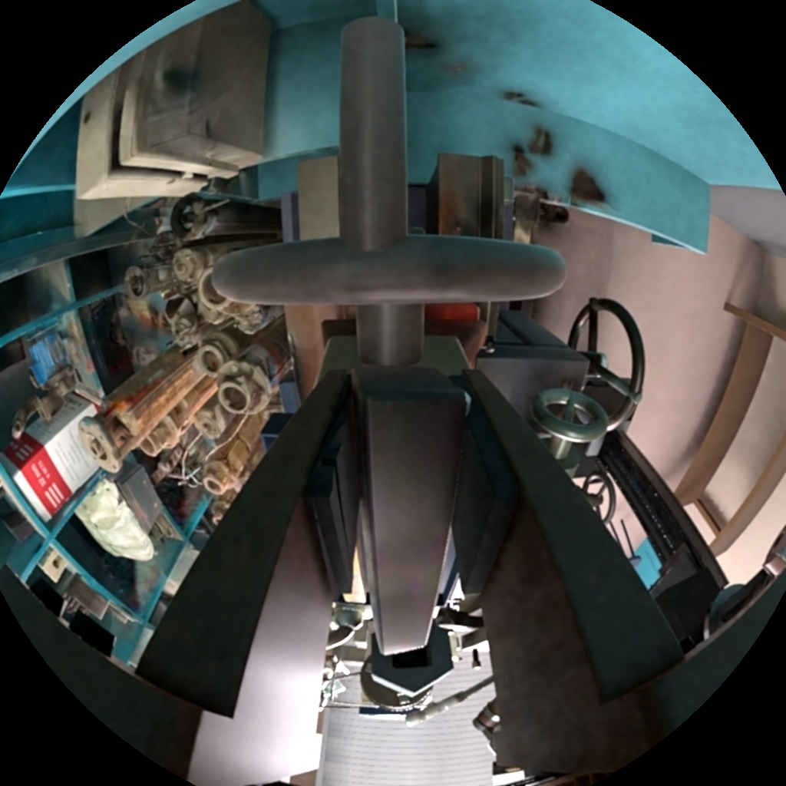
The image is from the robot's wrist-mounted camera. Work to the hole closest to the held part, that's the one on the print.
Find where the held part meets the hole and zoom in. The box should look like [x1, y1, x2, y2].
[330, 530, 490, 690]
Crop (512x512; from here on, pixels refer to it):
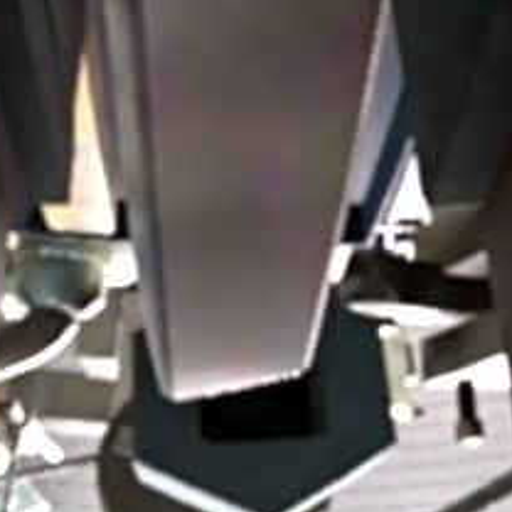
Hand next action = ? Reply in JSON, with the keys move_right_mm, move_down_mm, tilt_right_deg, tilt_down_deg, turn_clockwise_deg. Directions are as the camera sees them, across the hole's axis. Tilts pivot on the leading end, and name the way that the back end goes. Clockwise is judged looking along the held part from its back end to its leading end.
{"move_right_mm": 6.3, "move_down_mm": 0.0, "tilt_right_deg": 0, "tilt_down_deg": 7, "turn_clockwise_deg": 11}
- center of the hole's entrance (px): (261, 391)
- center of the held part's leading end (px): (222, 336)
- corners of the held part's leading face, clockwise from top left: (137, 296), (274, 269), (312, 372), (164, 405)
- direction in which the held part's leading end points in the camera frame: [-0.01, 0.93, 0.37]
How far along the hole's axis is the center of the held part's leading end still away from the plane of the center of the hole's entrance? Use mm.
Unclear from nearly end-on: probably 28 to 45 mm. A side view would help.
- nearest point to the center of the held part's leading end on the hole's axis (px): (277, 335)
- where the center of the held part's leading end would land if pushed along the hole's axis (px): (217, 391)
